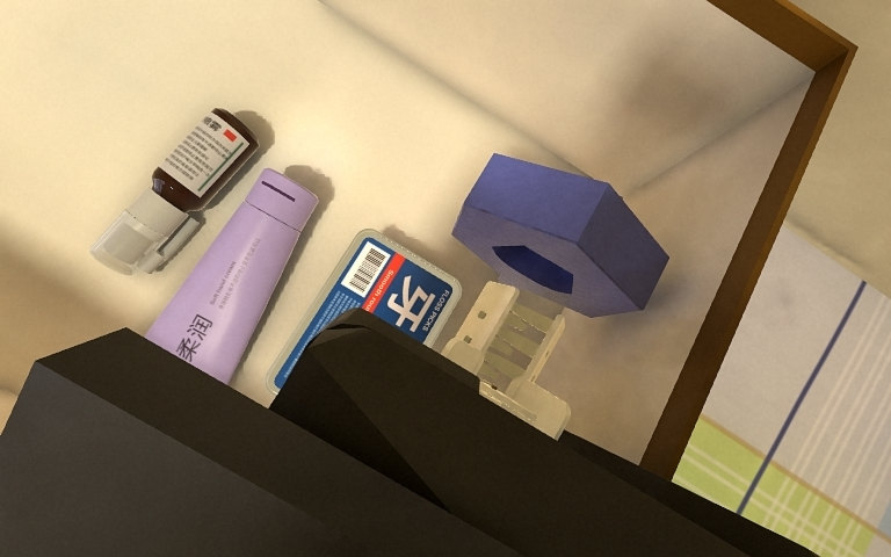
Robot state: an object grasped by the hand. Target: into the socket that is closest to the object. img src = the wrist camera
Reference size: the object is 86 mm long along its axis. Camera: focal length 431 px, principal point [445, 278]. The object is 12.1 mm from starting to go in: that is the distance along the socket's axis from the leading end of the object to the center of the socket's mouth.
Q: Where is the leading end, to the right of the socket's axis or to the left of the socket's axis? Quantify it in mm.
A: 4.4 mm right
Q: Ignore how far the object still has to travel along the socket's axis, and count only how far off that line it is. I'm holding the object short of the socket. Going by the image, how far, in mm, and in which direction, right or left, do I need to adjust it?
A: 4.4 mm, left
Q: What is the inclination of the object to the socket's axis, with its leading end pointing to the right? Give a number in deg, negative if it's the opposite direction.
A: 1
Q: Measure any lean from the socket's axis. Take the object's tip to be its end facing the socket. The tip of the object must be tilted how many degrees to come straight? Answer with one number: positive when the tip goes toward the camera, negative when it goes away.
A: -4°
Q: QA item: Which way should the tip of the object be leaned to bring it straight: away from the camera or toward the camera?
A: The tip should be leaned 4° away from the camera.
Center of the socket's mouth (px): [535, 268]
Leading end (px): [530, 302]
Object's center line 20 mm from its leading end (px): [502, 350]
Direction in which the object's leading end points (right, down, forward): [0.51, -0.85, 0.10]
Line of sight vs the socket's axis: 73°
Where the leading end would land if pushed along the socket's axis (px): [545, 274]
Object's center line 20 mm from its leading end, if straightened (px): [503, 350]
